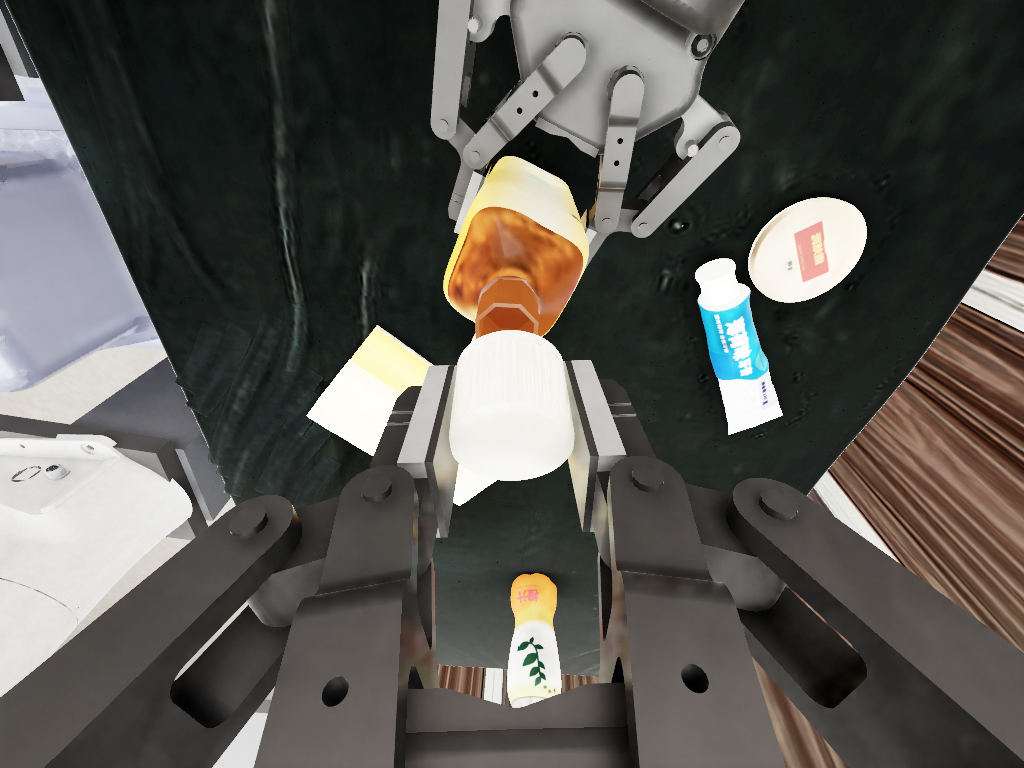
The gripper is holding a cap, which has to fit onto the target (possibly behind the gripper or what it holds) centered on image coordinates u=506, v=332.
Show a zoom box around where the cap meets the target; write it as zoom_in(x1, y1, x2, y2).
zoom_in(400, 250, 650, 500)
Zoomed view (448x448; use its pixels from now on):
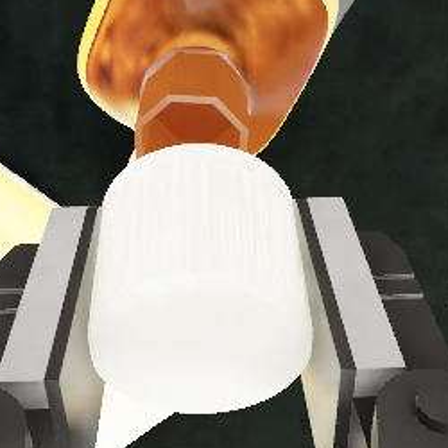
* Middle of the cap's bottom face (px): (197, 220)
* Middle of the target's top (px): (191, 148)
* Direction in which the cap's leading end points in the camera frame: [-0.02, -0.70, 0.71]
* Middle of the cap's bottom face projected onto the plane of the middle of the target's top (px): (206, 122)

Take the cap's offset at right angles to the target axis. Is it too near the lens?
Yes

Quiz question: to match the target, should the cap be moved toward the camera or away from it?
Away from it

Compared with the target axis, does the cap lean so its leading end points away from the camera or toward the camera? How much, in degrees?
9° toward

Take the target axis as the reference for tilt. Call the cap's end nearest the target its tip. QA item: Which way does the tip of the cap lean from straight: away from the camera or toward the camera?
The tip leans 9° toward the camera.

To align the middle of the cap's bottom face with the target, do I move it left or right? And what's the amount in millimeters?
2 mm left

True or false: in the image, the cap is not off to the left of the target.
True

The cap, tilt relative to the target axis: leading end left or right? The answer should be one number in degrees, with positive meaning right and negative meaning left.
-4

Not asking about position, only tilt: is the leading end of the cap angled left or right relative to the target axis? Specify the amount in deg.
4° left
